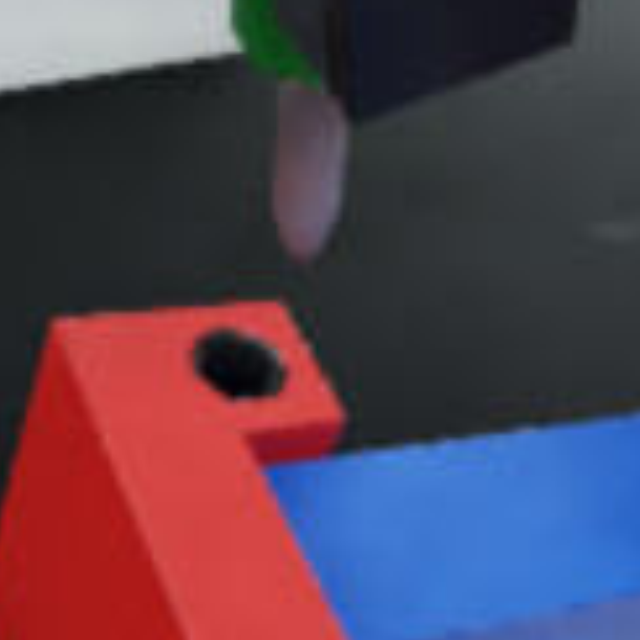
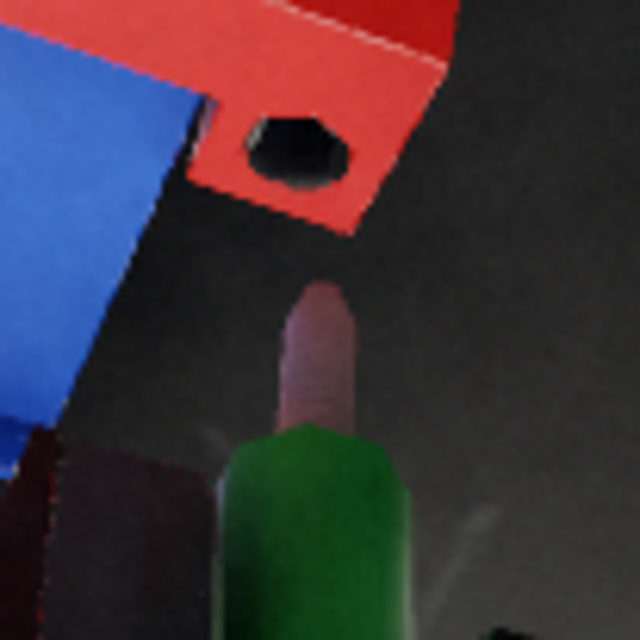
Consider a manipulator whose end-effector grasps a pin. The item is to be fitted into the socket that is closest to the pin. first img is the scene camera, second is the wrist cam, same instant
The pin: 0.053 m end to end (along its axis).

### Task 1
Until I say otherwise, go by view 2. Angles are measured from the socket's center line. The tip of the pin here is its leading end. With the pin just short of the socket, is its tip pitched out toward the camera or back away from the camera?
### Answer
Back away from the camera
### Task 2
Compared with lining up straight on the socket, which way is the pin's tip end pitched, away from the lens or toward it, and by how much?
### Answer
Away from the lens, 13°
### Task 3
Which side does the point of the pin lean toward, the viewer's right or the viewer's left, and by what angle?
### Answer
The viewer's left, 5°
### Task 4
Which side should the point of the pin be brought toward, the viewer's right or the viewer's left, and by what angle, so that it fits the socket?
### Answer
The viewer's right, 5°
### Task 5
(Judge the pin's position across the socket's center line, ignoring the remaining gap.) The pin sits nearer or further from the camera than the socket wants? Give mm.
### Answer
Further, 7.7 mm.
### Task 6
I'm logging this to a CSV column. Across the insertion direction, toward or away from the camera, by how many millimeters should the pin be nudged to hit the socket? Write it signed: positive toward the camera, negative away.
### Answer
7.7
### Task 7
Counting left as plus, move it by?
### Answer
4.7 mm
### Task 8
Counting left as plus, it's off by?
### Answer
-4.7 mm
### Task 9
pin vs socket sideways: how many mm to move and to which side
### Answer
4.7 mm, left
